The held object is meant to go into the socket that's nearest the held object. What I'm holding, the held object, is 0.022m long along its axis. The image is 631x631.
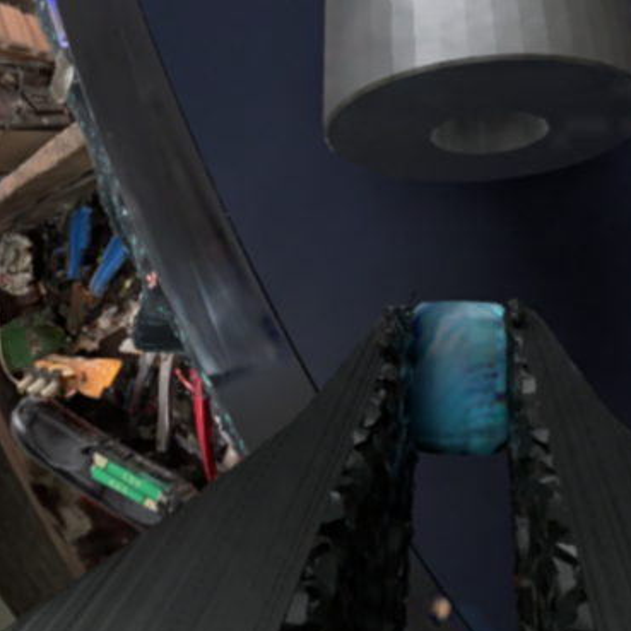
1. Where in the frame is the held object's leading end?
(461, 305)

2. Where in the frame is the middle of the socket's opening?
(490, 134)

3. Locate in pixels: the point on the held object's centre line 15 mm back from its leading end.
(459, 404)

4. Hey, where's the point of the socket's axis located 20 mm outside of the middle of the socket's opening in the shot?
(500, 247)

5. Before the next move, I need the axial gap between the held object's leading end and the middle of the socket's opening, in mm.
30

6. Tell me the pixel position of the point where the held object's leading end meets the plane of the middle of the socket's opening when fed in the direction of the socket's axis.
(447, 120)

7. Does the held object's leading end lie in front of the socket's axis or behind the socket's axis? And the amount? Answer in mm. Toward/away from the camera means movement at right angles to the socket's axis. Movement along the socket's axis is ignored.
8 mm in front

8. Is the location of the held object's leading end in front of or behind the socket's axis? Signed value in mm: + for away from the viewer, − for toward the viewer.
-8

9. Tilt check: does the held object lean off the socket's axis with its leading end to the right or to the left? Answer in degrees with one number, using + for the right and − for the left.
5

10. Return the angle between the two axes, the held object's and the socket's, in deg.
5
